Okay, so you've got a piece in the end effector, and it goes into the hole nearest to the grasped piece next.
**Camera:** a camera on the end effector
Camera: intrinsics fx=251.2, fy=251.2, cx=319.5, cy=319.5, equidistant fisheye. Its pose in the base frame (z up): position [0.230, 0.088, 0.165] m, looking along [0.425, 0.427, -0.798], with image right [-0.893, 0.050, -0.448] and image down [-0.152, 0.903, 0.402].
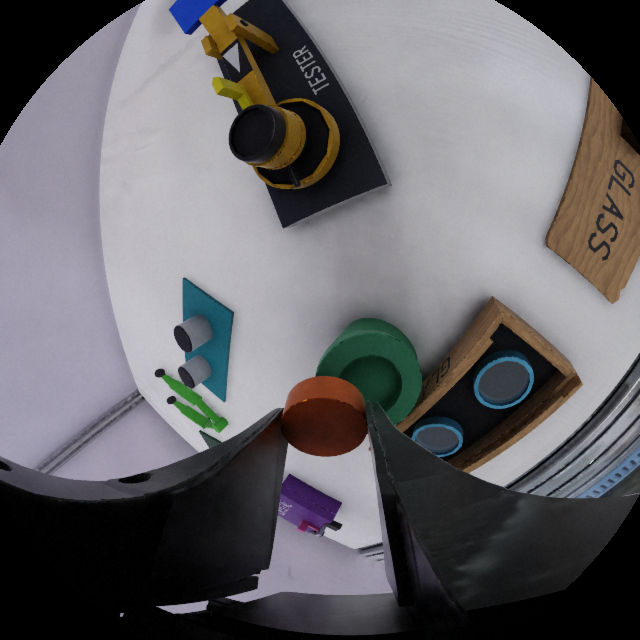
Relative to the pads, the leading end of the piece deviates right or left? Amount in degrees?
0 degrees
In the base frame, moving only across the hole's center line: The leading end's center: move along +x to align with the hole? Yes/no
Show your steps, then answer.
Move right ≈ 23.7 mm, along [-0.87, -0.15, -0.47]
Move farther from the camera ≈ 5.6 mm, along [-0.28, 0.93, 0.23]
x: 23.7 × -0.87 + 5.6 × -0.28 = -22.2 mm
Answer: No
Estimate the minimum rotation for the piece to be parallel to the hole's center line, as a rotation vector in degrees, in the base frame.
[14, -2, 6]
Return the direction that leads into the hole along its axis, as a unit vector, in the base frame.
[0.40, 0.33, -0.85]
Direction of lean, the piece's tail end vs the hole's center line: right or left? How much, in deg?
Left, 4 degrees
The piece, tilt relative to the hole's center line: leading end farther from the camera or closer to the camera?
Closer
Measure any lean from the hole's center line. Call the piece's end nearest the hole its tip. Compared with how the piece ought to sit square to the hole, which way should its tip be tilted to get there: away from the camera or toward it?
Away from the camera
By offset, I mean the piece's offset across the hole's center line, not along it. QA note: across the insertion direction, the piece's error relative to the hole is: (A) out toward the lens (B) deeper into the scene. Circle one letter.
A
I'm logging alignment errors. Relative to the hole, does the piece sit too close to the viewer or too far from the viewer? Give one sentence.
It sits too close to the viewer.
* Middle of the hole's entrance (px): (369, 387)
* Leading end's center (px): (325, 407)
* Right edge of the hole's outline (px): (401, 380)
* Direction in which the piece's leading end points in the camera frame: [0.07, -0.37, 0.93]
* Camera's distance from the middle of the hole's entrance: 14.4 cm
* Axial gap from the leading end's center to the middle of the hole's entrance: 27.3 mm
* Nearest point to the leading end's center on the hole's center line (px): (378, 408)
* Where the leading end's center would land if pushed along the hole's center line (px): (326, 386)
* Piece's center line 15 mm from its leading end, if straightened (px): (324, 423)
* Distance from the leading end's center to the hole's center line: 24.4 mm
